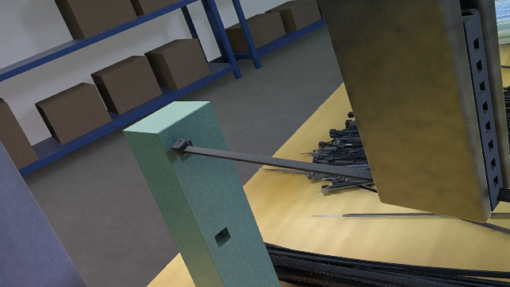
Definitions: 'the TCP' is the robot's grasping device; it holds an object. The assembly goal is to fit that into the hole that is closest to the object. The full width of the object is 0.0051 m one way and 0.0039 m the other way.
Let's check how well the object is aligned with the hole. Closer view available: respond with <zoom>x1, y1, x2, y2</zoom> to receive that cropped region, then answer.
<zoom>140, 100, 240, 200</zoom>
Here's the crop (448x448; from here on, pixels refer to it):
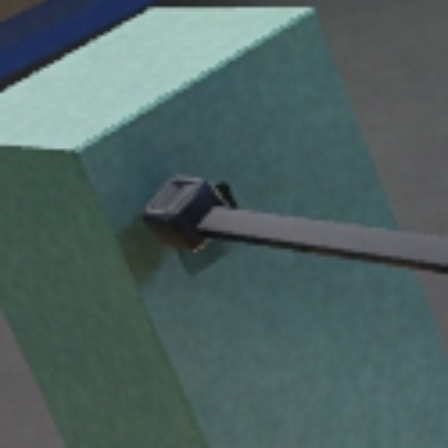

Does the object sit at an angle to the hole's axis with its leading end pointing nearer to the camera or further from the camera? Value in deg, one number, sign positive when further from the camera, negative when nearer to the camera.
+1

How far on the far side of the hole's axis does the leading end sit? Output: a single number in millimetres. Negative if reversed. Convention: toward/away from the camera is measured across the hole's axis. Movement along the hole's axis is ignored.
-4.5

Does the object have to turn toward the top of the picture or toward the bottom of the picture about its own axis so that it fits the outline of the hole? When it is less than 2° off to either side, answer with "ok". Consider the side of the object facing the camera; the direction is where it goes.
up

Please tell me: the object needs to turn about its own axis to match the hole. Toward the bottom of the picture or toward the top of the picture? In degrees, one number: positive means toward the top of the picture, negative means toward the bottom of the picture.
+16

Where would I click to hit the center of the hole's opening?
(207, 228)

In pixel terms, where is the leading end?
(167, 210)

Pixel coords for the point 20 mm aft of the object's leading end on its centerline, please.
(312, 230)

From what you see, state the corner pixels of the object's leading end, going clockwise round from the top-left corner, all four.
(173, 172), (199, 205), (161, 248), (134, 215)

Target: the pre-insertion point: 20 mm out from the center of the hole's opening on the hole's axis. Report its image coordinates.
(355, 246)

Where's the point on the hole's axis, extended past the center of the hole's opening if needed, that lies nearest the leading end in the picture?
(210, 229)

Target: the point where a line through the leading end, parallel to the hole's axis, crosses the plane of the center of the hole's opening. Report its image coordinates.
(164, 209)
